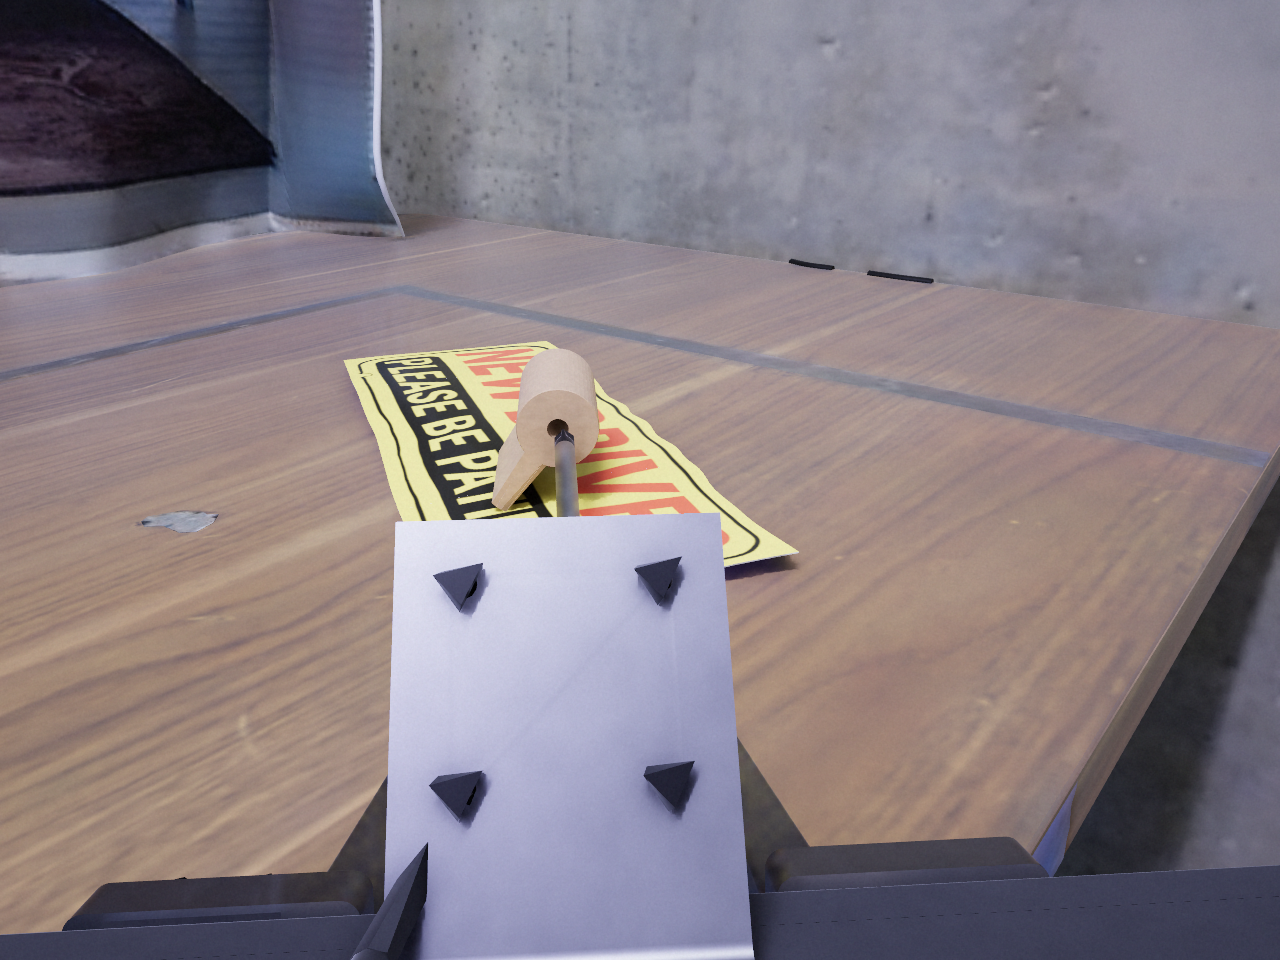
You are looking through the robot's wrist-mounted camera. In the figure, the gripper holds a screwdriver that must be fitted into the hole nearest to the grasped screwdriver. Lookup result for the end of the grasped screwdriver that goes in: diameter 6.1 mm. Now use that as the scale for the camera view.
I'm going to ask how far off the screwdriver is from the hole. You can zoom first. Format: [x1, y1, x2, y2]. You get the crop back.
[510, 390, 610, 490]
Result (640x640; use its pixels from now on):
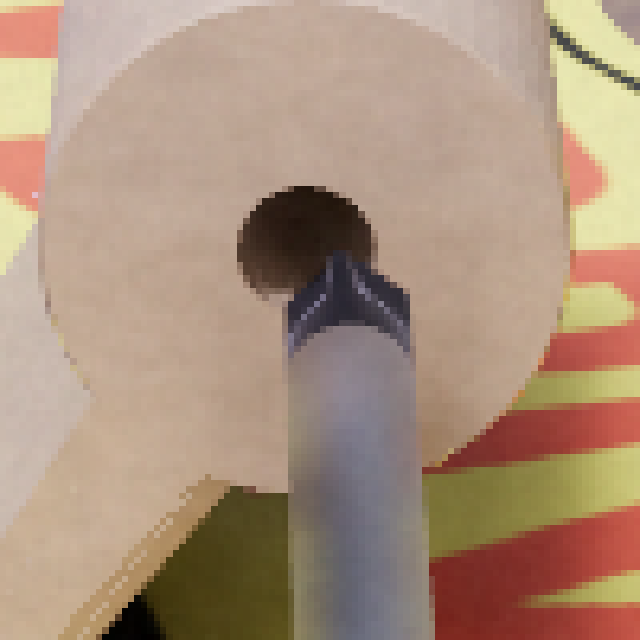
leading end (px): (344, 265)
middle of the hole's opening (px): (306, 251)
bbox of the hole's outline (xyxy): [237, 186, 375, 314]
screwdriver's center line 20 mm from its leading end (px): (352, 436)
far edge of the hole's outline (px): (307, 316)
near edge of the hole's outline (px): (305, 185)
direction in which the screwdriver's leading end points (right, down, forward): [-0.08, -0.43, 0.90]
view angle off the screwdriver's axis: 23 deg
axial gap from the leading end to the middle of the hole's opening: 3 mm
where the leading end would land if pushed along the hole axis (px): (344, 248)
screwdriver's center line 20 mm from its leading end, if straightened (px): (347, 416)
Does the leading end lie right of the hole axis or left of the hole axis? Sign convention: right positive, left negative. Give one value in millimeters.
2
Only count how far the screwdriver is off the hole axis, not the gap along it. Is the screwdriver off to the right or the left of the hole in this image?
The right
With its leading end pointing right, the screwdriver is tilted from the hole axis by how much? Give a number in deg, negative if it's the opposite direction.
-1
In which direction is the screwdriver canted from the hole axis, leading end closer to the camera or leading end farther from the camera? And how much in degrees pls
3 deg closer
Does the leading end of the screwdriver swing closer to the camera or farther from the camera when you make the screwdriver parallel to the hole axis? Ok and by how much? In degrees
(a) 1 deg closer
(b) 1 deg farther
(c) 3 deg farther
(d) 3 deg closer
c
